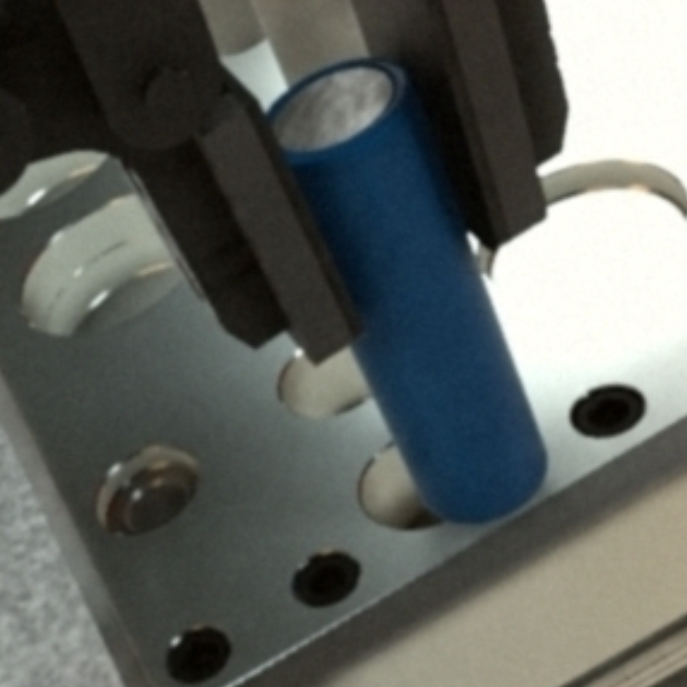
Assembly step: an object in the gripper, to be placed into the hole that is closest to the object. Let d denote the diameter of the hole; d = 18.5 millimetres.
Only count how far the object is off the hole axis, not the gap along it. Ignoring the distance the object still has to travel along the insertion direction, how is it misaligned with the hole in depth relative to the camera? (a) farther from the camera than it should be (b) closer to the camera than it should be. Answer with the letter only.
b
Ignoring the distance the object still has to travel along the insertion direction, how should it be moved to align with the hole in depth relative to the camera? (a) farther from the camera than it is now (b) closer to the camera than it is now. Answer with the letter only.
a
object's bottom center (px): (483, 475)
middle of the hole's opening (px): (422, 478)
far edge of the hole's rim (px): (406, 436)
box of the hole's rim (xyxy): [360, 429, 487, 528]
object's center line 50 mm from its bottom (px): (369, 202)
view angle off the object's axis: 43°
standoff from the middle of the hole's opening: 2 mm
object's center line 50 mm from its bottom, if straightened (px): (375, 201)
